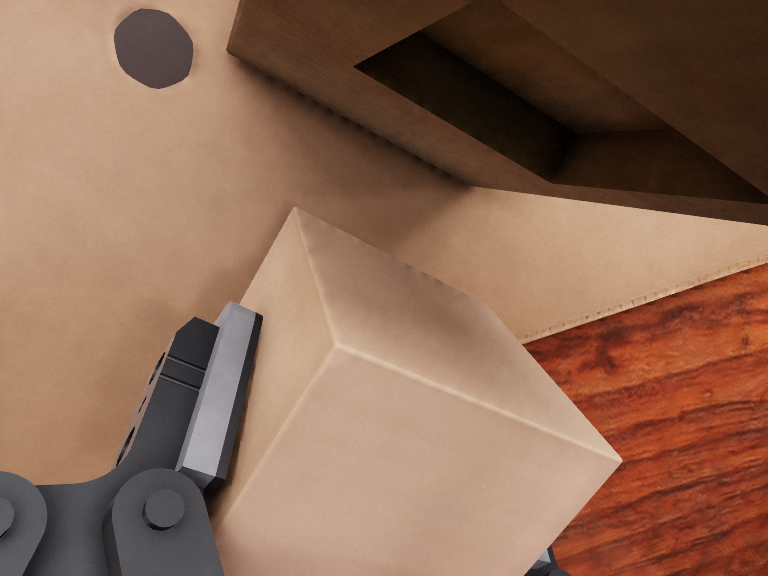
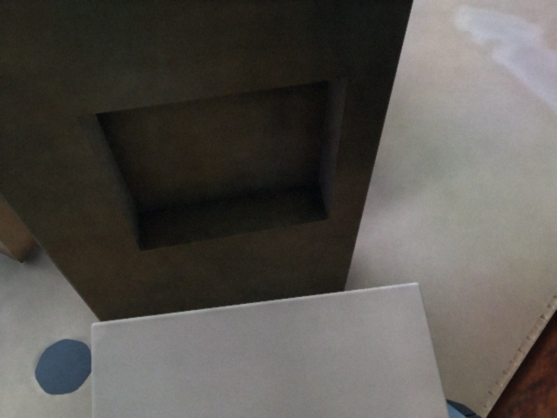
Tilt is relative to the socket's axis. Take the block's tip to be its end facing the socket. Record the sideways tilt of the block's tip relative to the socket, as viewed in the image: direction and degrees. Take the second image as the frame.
Right, 3°
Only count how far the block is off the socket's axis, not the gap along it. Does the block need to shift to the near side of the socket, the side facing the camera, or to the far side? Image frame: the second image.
near
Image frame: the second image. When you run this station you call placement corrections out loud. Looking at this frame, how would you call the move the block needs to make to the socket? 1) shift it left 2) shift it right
1
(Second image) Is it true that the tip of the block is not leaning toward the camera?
No
